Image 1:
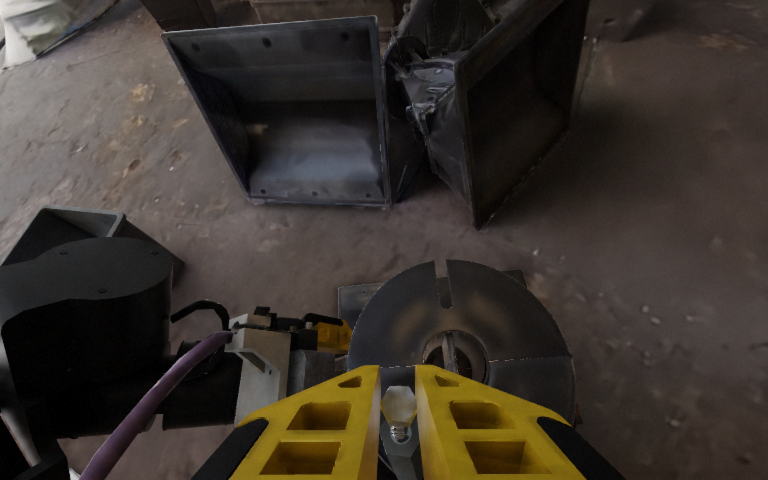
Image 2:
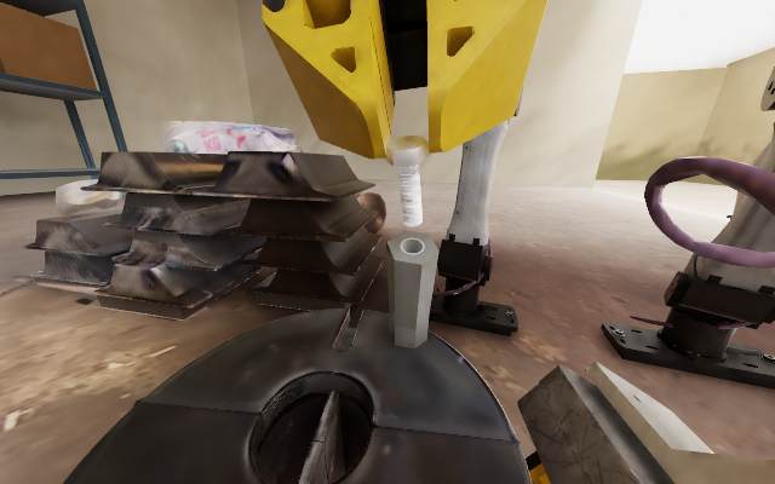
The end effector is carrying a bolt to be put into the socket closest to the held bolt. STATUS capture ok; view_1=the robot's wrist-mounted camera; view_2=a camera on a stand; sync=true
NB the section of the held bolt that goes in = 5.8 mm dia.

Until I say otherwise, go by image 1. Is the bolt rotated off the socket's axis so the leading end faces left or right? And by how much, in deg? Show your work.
Leading end at [399, 430]
20 mm back along its center line: [399, 408]
If it were straight, that would be at [391, 406]
The difference has a component of 6.9 px right
At about 3.38 px/mm, that's 6.9 / 3.38 = 2.0 mm
Its rear end leans asin(2.0 / 20) = 6° that way, so its leading end points left
Answer: left, 6 degrees
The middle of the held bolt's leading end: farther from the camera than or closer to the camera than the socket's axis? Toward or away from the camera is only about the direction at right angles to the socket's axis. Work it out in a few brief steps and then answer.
Image 1: leading end at [399, 430], socket at [401, 432]
Image 2: leading end at [413, 222], socket at [412, 246]
Let g be the gap along the axis, d the offset away from image 1's camera, and s the offset to the right in image 1
s ≈ -0.4 mm
In image 1 it looks 0.8 mm out along the axis: 0.31 g + 0.95 d + 0.01 s = 0.8
In image 2 it looks 7.3 mm out along the axis: 0.73 g - 0.65 d - 0.22 s = 7.3
Solving: g = 8.2 mm, d = -1.8 mm
Answer: closer
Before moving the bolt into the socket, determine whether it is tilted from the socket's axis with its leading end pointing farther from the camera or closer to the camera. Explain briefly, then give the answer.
Leading end at [399, 430]
20 mm back along its center line: [399, 408]
If it were straight, that would be at [391, 406]
The difference has a component of 4.1 px closer to the camera
At about 3.51 px/mm, that's 4.1 / 3.51 = 1.2 mm
Its rear end leans asin(1.2 / 20) = 3° that way, so its leading end points farther from the camera
Answer: farther
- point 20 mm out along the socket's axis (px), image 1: [394, 410]
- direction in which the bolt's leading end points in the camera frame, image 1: [0.03, 0.74, 0.67]
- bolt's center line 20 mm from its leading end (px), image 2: [407, 158]
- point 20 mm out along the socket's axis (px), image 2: [415, 191]
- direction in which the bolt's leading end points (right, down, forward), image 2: [0.14, 0.76, 0.64]
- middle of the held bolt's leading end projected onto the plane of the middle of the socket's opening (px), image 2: [412, 242]
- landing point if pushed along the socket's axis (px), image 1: [401, 438]
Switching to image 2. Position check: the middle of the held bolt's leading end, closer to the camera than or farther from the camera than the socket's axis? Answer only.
farther
